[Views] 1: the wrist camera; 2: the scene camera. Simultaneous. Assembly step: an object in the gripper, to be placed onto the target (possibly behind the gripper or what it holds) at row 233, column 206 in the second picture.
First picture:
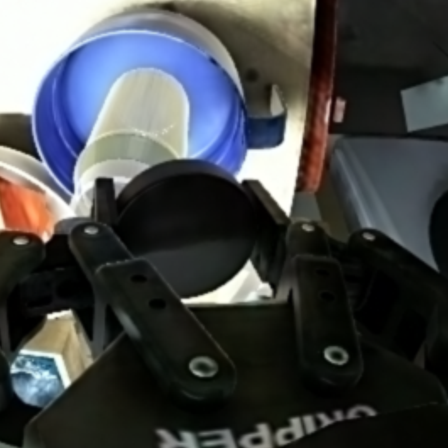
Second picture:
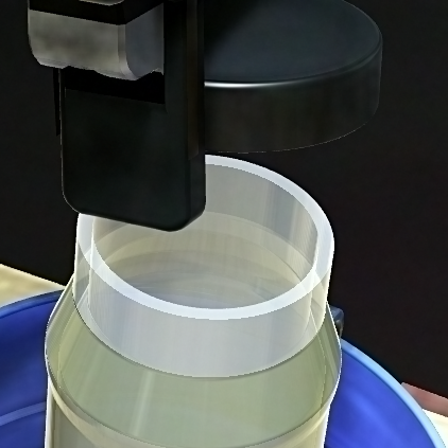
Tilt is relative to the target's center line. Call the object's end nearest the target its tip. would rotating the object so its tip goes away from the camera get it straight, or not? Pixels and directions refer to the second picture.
yes
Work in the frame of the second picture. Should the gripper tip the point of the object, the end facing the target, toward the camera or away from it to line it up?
Away from it
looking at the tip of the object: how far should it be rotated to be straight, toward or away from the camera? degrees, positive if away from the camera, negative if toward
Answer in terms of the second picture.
+14°
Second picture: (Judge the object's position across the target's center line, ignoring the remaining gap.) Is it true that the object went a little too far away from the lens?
Yes
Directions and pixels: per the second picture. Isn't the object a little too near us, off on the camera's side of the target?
No
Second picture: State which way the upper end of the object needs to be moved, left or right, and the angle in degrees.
Right, 3 degrees
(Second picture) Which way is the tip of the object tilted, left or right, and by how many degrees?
Right, 3 degrees
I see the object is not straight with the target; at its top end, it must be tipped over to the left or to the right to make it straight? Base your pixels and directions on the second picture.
It must be tipped to the right.
